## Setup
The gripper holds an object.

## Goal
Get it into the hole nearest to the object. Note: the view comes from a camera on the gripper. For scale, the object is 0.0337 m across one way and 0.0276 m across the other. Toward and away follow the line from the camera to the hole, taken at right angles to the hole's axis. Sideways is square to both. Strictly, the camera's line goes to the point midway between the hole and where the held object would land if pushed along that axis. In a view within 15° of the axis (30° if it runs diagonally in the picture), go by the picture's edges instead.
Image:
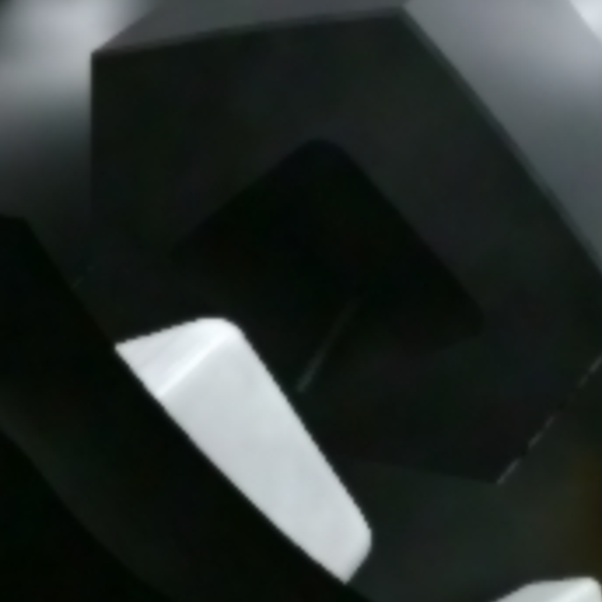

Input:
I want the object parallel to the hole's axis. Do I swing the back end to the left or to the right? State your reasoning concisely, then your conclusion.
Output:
Leading end at (213, 437)
10 mm back along its center line: (150, 502)
If it were straight, that would be at (164, 512)
The difference has a component of 16.7 px to the left
At about 10.21 px/mm, that's 16.7 / 10.21 = 1.6 mm
Its back end leans asin(1.6 / 10) = 9° that way, so its leading end points to the right
=> right

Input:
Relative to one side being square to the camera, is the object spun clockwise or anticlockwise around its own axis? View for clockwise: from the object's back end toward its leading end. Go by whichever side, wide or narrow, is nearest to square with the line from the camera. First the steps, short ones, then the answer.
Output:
Across its leading end, its midline runs from (140, 333) to (280, 530)
Square to the camera, that would run from (123, 347) to (304, 525)
So it's rolled about 21° clockwise
=> clockwise

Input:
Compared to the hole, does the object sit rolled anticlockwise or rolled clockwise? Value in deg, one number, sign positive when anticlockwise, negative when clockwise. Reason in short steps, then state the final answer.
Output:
Across its leading end, its midline runs from (140, 333) to (280, 530)
Matched to the hole, that would run from (132, 337) to (290, 530)
So it's rolled about 8° clockwise
=> -8
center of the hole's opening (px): (313, 286)
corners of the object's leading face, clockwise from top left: (73, 355), (237, 302), (388, 536), (199, 524)
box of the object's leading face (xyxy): [73, 302, 388, 536]
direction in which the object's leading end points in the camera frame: [0.56, -0.63, 0.54]
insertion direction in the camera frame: [0.43, -0.72, 0.55]
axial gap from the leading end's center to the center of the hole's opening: 24.3 mm
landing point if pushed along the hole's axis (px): (313, 289)
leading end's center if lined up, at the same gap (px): (213, 434)
